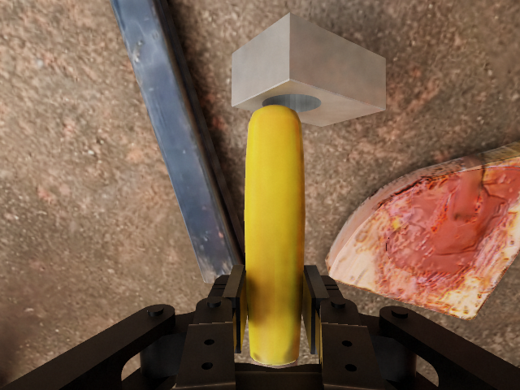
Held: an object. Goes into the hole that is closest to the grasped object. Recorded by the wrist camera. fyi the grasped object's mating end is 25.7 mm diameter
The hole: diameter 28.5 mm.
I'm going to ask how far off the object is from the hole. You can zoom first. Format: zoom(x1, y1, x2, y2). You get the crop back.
zoom(110, 70, 390, 350)
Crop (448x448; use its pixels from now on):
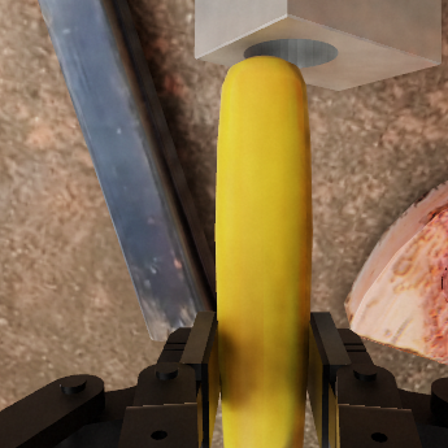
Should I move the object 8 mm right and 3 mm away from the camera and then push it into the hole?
Not yet. Tilt the object's back end 4 degrees away from the camera, pivoting on its leading end. Then make that move, and push it straight in.
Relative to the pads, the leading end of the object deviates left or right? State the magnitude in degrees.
0 degrees
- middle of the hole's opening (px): (290, 55)
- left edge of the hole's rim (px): (243, 55)
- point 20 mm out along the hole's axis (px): (290, 120)
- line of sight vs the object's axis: 69 degrees
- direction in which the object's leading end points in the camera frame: [0.01, -0.99, 0.11]
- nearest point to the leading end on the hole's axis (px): (290, 66)
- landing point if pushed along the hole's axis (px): (264, 51)
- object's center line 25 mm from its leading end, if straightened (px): (263, 147)
